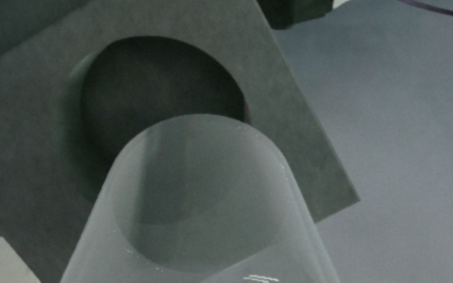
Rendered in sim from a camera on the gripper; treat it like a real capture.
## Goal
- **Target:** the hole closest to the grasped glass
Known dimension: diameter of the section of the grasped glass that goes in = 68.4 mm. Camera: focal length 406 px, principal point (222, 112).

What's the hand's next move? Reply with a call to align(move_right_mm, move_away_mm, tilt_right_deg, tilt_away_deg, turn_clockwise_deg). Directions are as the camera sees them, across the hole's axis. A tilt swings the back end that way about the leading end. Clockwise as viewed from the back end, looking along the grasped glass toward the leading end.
align(-21.6, -17.6, -2, -4, 0)
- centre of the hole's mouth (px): (152, 136)
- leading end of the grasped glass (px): (201, 201)
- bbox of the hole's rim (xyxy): [52, 35, 251, 224]
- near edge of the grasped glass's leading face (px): (219, 114)
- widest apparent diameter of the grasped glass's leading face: 189 px
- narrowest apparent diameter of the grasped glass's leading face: 163 px
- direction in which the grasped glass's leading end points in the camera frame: [-0.05, -0.35, 0.94]
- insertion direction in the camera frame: [-0.03, -0.28, 0.96]
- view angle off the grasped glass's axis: 33 degrees
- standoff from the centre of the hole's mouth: 11 mm
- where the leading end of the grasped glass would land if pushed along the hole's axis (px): (201, 188)
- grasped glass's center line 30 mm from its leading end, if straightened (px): (199, 252)
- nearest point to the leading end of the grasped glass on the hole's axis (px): (148, 146)
